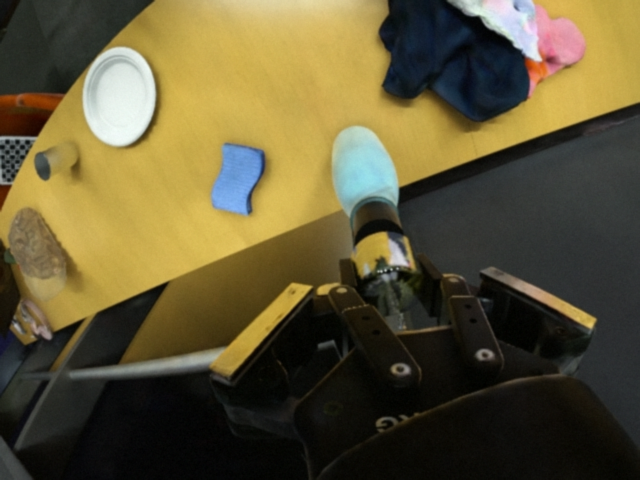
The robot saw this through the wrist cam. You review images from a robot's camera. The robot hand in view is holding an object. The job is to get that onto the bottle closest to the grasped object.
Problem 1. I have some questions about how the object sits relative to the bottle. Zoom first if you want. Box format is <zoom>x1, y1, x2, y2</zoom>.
<zoom>320, 200, 450, 330</zoom>
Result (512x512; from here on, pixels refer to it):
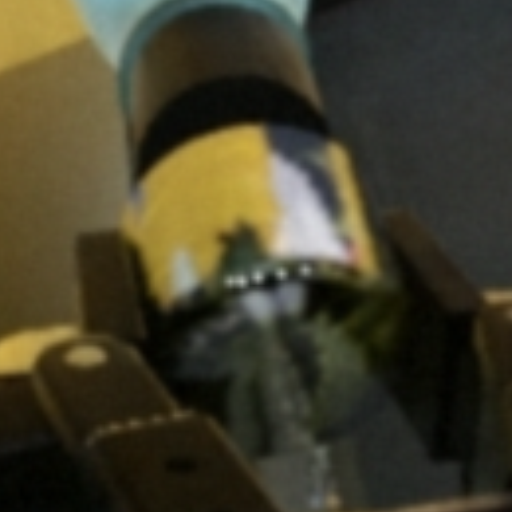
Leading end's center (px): (248, 228)
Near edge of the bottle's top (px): (215, 76)
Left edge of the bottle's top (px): (137, 186)
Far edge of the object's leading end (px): (267, 314)
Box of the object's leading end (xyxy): [120, 123, 373, 318]
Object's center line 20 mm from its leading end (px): (268, 323)
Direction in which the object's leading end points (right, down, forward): [0.02, -0.61, 0.79]
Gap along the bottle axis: 21.3 mm
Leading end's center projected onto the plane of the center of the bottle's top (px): (232, 154)

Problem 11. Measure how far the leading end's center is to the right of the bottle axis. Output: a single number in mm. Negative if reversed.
-0.3

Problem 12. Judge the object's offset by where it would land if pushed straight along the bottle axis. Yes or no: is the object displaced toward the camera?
Yes

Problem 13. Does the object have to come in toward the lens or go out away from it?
out

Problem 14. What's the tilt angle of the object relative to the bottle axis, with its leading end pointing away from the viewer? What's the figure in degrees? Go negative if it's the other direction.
-6
